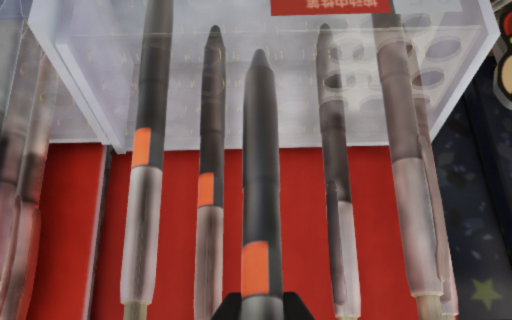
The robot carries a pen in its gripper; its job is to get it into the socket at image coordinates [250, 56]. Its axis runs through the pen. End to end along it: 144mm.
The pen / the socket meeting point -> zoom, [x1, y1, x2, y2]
[180, 0, 340, 160]
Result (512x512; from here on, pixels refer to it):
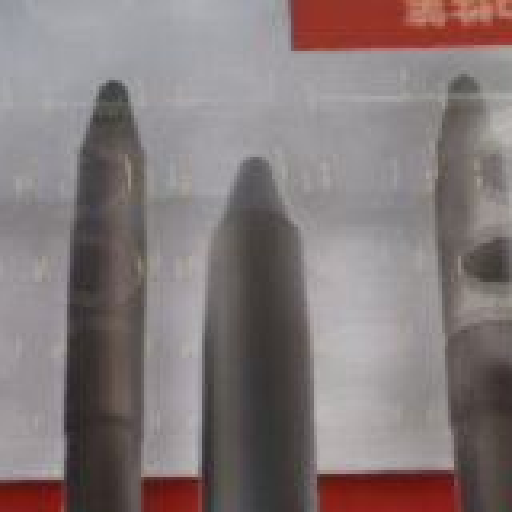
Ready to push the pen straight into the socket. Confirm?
Not yet. Swing the pen's back end 9.6° farther from the camera, pivoting on its leading end. Shift the pen 3.2 mm left and 5.2 mm farther from the camera. Then guide it straight in.
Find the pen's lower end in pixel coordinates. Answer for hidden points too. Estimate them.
[255, 164]
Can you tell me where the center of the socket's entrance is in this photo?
[226, 179]
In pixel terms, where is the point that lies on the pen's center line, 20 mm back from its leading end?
[256, 294]
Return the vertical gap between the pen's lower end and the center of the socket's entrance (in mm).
2.6
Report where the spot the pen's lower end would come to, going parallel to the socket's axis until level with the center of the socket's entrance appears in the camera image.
[254, 146]
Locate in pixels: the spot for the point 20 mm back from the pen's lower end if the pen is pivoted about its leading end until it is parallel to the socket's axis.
[260, 315]
